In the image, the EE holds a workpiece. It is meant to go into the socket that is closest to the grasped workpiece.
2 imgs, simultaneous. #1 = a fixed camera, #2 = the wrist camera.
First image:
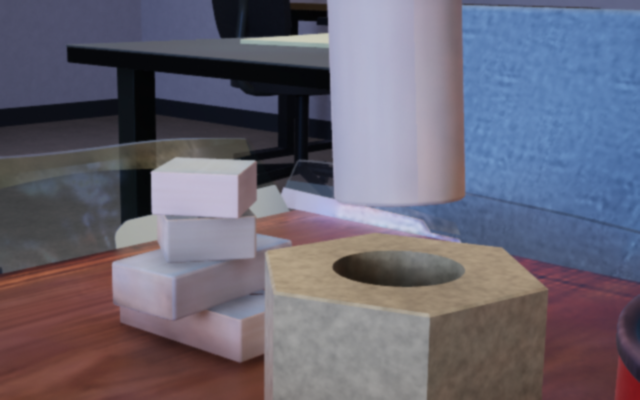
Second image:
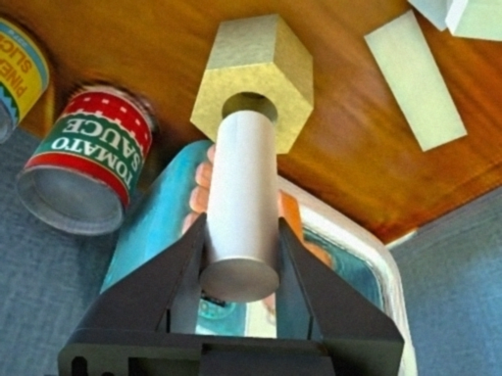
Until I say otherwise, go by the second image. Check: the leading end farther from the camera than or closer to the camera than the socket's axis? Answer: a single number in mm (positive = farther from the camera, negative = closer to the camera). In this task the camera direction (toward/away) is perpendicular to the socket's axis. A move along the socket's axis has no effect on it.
-0.3

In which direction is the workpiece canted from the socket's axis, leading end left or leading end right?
left

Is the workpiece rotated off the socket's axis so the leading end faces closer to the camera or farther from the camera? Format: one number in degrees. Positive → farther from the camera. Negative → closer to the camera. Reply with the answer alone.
3.6

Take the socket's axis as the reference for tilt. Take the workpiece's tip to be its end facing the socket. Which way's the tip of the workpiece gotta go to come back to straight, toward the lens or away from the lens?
Toward
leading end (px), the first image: (399, 199)
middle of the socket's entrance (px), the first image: (398, 267)
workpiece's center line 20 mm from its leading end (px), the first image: (397, 112)
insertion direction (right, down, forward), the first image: [-0.01, 0.98, 0.21]
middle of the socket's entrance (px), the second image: (249, 115)
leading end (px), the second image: (246, 133)
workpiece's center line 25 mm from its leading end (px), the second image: (246, 164)
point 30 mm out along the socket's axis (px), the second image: (244, 151)
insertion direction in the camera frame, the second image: [0.09, -0.73, 0.68]
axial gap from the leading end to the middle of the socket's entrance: 16.4 mm
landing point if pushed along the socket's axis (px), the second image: (249, 115)
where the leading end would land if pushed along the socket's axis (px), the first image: (397, 267)

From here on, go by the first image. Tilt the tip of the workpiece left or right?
Left

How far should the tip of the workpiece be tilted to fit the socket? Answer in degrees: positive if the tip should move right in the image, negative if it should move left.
-3.0°
